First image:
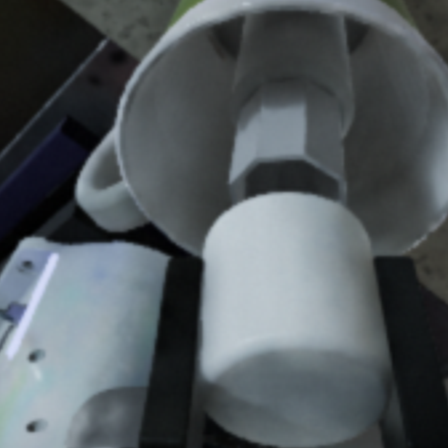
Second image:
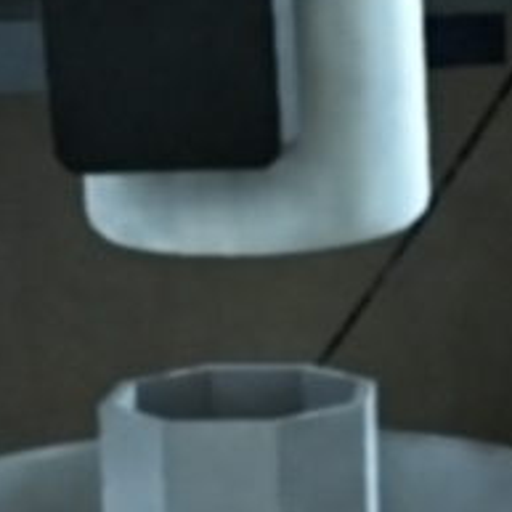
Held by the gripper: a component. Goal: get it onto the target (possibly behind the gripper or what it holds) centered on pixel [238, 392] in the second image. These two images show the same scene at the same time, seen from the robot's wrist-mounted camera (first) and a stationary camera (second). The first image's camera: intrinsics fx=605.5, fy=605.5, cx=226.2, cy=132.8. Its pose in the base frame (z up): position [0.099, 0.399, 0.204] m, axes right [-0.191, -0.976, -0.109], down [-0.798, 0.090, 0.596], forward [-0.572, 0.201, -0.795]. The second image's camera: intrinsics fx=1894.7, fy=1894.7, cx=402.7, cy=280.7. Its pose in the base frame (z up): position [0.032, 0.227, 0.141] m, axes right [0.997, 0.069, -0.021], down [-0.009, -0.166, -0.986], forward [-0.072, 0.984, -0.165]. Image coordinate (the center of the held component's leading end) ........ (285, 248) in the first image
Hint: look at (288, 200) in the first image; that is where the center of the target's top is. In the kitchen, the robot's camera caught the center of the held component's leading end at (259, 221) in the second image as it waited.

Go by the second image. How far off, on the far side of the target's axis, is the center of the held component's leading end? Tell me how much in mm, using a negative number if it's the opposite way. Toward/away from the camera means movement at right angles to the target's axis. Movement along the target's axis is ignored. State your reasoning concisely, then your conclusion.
The second image: leading end at (259, 221), target at (238, 392)
The first image: leading end at (285, 248), target at (288, 200)
Let g be the gap along the axis, d the offset away from the second image's camera, and s the offset to the right in the second image
s ≈ 2.8 mm
In the second image it looks 17.1 mm out along the axis: 0.98 g + 0.22 d = 17.1
In the first image it looks 0.0 mm across the axis (right is positive): -0.95 d - 0.31 s = 0.0
Solving: g = 17.7 mm, d = -0.9 mm
Answer: -0.9
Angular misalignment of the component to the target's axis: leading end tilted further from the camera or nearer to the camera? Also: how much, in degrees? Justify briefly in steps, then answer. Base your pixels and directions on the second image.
If it were straight, the component would be seen about 82° from end-on
It's seen about 78° from end-on
Its rear end leans 82 - 78 = 4° nearer to the camera, so its leading end points further from the camera
Answer: Further, 4°
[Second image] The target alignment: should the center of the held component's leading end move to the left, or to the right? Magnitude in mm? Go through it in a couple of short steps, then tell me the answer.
Leading end at (259, 221), target at (238, 392)
Gap along the axis ≈ 17.8 mm
Pushed straight on, it lands at (265, 393)
Its miss has a component of 26.9 px to the right
Scale that way ≈ 9.77 px/mm
Offset = 26.9 / 9.77 = 2.8 mm
Answer: Left, 2.8 mm
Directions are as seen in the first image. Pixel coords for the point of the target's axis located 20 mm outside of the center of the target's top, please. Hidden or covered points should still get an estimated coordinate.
(285, 265)
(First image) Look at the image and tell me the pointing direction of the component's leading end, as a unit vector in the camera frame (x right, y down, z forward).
[0.04, -0.59, 0.80]
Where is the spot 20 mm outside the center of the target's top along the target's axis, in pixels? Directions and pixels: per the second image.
(231, 199)
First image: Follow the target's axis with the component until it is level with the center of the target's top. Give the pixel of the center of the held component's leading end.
(288, 191)
